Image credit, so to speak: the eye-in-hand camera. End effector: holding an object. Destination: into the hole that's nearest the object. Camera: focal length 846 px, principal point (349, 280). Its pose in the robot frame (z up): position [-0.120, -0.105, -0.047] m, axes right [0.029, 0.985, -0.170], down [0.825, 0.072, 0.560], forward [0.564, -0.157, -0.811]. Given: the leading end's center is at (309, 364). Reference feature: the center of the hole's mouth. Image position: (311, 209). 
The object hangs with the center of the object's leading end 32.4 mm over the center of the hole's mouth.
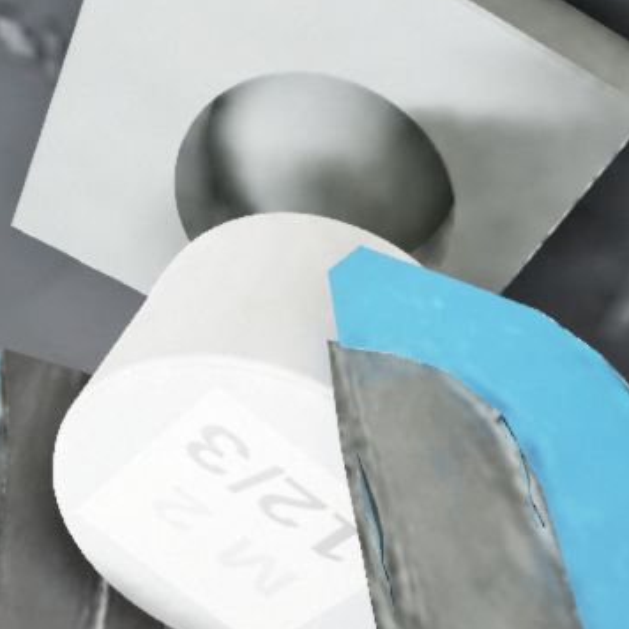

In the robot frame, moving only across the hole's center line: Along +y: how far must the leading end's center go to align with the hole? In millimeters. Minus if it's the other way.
-6.4
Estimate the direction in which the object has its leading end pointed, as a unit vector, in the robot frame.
[0.07, 0.02, -1.00]
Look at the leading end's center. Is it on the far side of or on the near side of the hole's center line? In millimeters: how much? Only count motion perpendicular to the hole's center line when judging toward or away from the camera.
0.6 mm to the far side
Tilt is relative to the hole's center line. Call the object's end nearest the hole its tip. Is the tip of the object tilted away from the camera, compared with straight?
Yes
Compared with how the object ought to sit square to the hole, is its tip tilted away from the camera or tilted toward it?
Away from the camera
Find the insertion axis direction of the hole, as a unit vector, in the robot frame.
[0.00, 0.00, -1.00]
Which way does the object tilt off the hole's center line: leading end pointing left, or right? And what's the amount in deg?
3° right
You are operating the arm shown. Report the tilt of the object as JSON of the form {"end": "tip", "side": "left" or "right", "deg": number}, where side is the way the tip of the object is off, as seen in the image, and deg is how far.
{"end": "tip", "side": "right", "deg": 3}
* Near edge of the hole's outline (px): (356, 81)
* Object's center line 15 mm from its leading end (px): (276, 445)
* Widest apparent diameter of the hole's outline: 288 px
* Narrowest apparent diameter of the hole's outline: 243 px
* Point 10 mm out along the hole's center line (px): (296, 243)
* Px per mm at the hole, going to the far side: 5.6
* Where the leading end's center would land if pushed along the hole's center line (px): (353, 228)
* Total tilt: 4°
